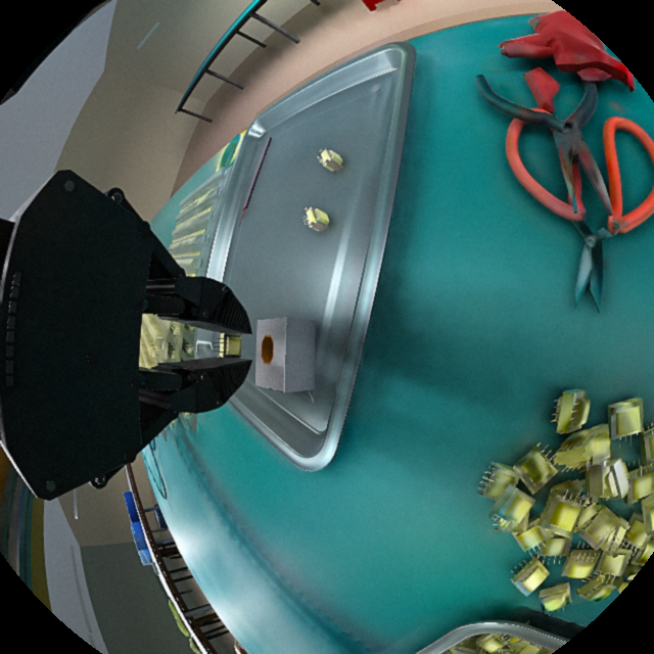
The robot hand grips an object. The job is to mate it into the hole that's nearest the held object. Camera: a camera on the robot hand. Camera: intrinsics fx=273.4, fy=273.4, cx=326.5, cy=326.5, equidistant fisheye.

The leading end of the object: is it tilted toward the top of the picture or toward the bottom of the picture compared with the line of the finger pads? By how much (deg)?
0 degrees
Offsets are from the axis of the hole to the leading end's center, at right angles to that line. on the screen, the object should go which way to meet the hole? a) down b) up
a
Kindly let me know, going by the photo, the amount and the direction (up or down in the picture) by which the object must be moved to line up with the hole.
Down, 2 mm
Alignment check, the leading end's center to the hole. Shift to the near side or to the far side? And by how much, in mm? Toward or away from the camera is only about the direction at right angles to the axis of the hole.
Near side, 7 mm
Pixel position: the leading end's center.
(239, 346)
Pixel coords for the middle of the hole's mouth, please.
(267, 349)
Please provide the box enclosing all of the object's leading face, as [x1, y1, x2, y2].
[236, 334, 242, 358]
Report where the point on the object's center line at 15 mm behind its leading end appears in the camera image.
(221, 345)
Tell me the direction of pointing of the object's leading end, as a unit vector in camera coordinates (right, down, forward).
[0.68, 0.08, 0.72]
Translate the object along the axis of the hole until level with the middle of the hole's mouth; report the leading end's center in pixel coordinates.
(262, 347)
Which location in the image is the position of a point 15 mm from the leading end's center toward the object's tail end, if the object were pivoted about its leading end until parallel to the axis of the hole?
(220, 345)
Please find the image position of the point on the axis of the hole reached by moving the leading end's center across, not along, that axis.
(243, 348)
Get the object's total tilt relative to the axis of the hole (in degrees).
1 degree
